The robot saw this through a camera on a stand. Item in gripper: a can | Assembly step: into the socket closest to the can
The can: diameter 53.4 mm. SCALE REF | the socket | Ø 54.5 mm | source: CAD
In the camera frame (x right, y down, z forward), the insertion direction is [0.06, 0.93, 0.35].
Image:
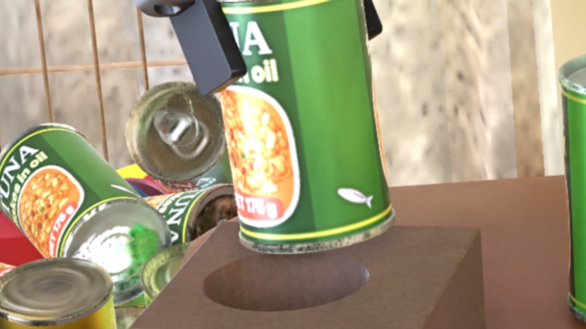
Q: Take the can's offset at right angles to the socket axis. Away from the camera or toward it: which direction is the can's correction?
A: Toward the camera.
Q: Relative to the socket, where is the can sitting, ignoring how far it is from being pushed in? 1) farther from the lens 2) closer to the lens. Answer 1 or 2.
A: 1
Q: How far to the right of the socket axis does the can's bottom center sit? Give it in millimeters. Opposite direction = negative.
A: 12.2
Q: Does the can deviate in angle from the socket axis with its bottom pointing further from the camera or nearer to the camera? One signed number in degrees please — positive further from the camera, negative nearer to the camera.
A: -4
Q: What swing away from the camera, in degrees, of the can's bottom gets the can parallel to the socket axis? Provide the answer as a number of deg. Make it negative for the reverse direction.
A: 4
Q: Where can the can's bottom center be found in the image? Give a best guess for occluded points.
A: (318, 230)
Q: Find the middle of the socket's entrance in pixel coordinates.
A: (285, 280)
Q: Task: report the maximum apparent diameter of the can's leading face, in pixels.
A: 157 px
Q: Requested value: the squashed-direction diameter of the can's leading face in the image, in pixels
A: 42 px
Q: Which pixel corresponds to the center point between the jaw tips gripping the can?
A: (296, 71)
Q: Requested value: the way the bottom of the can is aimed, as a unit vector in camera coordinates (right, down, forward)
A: [0.13, 0.95, 0.28]
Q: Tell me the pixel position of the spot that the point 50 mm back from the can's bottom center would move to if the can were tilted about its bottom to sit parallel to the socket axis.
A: (307, 89)
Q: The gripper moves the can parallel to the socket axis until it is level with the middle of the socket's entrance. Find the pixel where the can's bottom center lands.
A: (318, 241)
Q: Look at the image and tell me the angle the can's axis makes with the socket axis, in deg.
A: 6 deg
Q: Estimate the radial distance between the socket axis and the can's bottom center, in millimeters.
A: 36.8 mm
